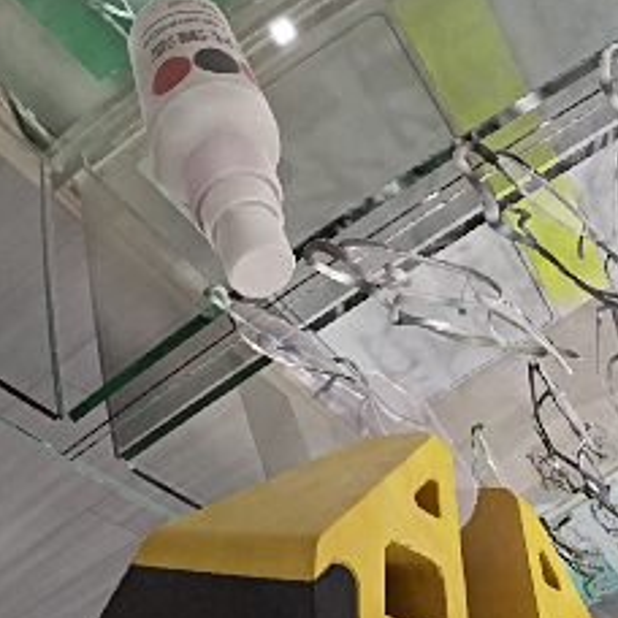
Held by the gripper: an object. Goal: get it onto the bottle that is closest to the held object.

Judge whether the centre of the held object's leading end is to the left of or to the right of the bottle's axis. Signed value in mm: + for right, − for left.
8.6
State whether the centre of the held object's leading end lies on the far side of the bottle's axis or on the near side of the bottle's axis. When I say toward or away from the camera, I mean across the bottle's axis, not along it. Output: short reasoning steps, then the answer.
Leading end at (376, 414), bottle at (262, 273)
Gap along the axis ≈ 29.6 mm
Pushed straight on, it lands at (324, 300)
Its miss has a component of 49.1 px to the far side
Scale that way ≈ 3.92 px/mm
Offset = 49.1 / 3.92 = 12.5 mm
Answer: Far side
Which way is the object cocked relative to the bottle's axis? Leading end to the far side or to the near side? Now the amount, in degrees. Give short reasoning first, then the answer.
If it were straight, the object would be seen about 54° from end-on
It's seen about 42° from end-on
Its rear end leans 54 - 42 = 12° to the near side, so its leading end points to the far side
Answer: Far side, 12°
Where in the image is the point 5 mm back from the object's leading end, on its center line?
(386, 431)
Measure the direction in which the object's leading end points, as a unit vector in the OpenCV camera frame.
[-0.37, -0.54, 0.75]
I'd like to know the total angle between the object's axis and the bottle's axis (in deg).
13°
